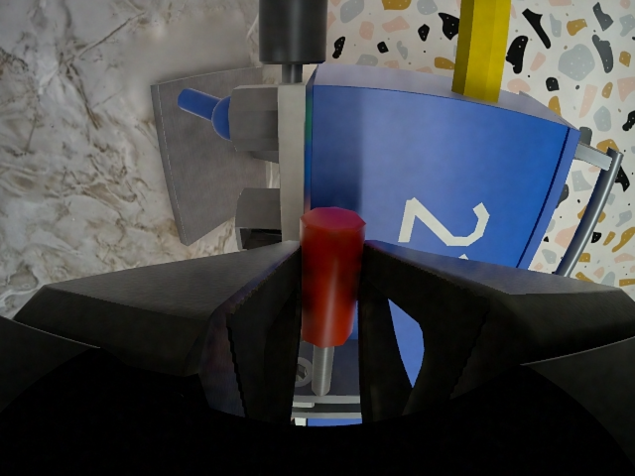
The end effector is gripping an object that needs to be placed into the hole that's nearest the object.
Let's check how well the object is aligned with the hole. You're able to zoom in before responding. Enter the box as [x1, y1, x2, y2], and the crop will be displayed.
[230, 316, 390, 476]
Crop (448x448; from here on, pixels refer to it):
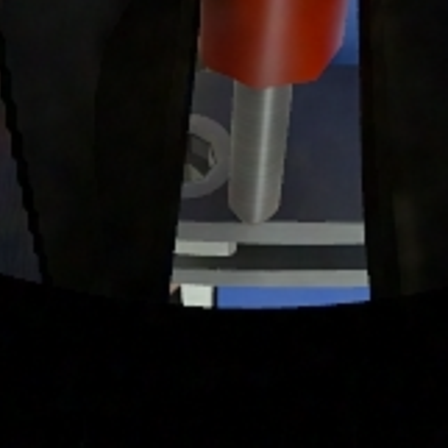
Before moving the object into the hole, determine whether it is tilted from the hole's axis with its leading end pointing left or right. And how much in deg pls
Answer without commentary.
Left, 0.8°
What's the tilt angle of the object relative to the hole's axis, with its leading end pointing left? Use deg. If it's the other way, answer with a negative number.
0.8
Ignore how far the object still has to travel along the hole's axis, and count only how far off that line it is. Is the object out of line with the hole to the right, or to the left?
right
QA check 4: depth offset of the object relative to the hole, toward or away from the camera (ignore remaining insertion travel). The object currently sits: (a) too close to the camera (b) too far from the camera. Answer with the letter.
a
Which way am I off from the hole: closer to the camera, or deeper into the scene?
Closer to the camera.
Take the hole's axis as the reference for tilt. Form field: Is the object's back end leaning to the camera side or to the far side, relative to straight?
The back end leans 8.8° to the far side.
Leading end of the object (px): (252, 220)
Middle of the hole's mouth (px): (185, 154)
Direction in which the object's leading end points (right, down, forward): [-0.04, 0.90, 0.44]
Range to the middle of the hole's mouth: 14.1 cm
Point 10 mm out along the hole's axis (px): (183, 122)
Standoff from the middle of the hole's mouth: 6.8 mm
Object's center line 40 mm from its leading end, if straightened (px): (264, 60)
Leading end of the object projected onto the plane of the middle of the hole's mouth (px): (250, 239)
